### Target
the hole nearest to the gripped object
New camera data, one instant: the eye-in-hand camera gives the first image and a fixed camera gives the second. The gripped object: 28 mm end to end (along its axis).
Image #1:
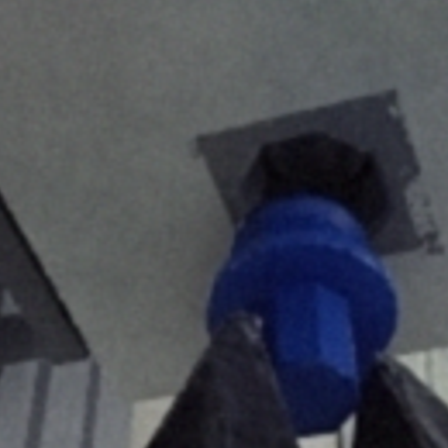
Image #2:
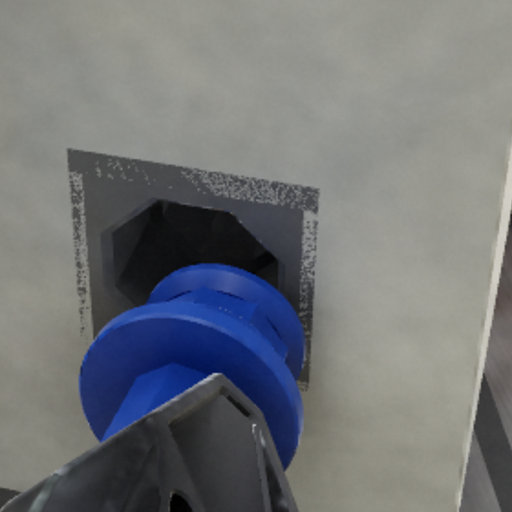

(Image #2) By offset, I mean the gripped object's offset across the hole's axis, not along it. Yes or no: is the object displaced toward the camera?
No
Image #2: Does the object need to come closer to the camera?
Yes.
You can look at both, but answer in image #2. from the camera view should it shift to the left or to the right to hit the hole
to the left
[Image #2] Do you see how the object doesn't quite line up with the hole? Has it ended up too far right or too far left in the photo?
It's ended up too far right.
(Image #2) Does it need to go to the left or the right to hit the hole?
left
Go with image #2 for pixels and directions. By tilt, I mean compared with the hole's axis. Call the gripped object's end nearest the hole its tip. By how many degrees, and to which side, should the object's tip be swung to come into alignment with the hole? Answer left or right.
3 degrees, left
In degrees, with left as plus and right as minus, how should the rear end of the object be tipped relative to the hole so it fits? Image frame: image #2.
-3°
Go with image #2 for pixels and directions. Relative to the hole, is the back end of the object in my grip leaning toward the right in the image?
No
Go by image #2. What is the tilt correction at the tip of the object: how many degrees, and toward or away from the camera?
5° toward the camera
